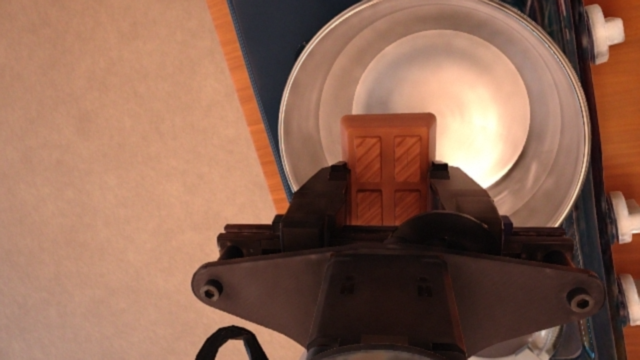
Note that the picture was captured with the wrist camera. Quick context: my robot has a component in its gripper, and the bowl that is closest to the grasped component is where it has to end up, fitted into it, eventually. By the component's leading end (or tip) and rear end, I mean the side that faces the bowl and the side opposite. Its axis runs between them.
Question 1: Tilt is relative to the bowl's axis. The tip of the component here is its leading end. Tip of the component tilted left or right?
Left

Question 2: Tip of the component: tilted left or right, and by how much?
Left by 13°

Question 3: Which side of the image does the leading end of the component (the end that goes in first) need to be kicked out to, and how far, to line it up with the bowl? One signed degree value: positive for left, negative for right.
-13°

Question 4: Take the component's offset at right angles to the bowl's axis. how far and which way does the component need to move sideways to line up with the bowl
8 mm right

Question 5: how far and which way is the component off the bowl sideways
8 mm left

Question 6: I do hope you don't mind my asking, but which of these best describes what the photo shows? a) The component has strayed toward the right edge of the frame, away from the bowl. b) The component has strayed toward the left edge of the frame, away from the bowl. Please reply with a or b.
b

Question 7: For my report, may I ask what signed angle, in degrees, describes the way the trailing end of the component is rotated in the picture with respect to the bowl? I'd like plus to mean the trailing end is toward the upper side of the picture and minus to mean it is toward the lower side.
-2°

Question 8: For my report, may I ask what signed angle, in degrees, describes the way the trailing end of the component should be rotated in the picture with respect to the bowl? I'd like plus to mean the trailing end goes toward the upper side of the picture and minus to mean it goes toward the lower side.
+2°

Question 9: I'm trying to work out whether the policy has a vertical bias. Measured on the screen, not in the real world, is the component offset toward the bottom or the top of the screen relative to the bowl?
Bottom

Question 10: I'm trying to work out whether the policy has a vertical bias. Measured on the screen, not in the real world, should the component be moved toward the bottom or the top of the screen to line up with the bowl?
Top

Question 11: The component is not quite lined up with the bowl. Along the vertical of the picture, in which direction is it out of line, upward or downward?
Downward
